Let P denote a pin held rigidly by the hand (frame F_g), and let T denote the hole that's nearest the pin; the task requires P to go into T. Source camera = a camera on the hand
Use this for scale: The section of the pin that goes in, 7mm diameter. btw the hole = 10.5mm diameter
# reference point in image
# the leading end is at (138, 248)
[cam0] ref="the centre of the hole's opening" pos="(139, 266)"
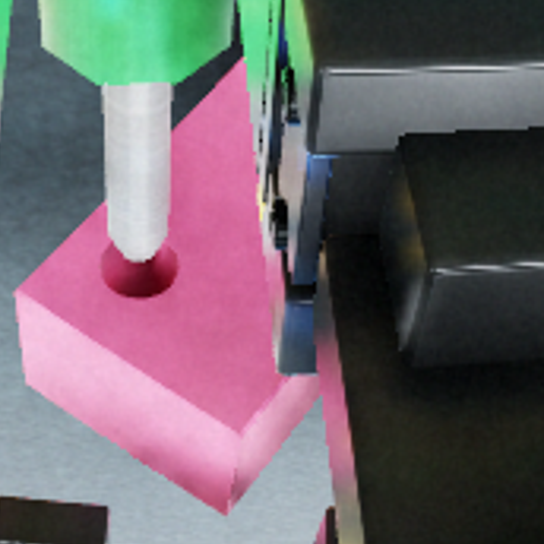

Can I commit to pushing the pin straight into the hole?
Not yet. Swing the pin's rear end 4° nearer to the camera, pivoting on its leading end. Move the pin 9 mm further from the camera. Then slide it straight in.
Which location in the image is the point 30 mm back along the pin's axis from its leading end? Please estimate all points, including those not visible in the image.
(136, 60)
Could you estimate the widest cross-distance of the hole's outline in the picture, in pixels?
79 px
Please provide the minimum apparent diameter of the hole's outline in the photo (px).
65 px
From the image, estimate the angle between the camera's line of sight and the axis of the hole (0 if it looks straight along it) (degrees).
34°
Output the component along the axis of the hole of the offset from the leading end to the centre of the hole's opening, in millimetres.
17 mm
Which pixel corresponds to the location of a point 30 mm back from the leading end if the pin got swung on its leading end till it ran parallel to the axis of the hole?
(141, 75)
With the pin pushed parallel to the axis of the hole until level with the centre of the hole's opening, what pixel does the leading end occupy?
(136, 323)
